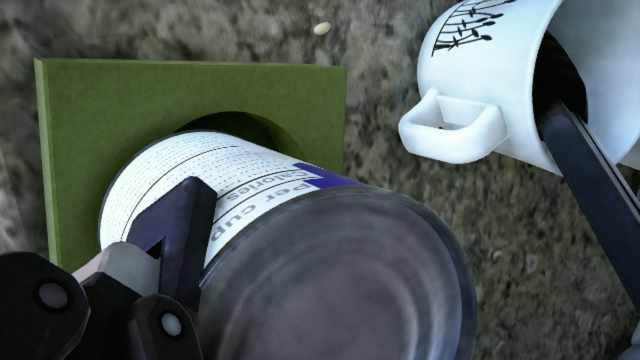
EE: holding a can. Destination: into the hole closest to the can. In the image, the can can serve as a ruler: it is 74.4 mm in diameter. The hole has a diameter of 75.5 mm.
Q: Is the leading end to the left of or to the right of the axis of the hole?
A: left

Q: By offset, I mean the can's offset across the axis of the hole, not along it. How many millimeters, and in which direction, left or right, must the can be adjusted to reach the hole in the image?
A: 14.6 mm, right

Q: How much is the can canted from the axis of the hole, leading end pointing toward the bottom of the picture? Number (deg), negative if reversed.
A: +2

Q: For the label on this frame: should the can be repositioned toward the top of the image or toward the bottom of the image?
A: Top

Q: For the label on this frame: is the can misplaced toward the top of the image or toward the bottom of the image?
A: Bottom

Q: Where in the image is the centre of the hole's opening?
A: [230, 204]

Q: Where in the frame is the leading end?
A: [201, 226]

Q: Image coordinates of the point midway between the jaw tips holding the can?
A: [287, 273]

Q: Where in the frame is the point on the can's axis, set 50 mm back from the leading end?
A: [244, 267]

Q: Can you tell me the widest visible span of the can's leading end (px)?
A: 199 px

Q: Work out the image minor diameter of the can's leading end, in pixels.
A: 181 px

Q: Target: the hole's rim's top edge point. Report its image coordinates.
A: [227, 111]

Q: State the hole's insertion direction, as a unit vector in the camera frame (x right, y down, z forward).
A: [-0.49, -0.21, 0.85]

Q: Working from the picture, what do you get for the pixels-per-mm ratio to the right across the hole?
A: 2.4

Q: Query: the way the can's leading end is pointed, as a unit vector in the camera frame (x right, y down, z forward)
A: [-0.45, -0.18, 0.87]

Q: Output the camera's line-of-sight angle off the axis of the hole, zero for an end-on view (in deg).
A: 25°

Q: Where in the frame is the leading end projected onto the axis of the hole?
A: [236, 209]

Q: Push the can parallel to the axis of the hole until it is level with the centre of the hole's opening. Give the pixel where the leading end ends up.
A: [196, 221]

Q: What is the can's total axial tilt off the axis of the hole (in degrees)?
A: 3°
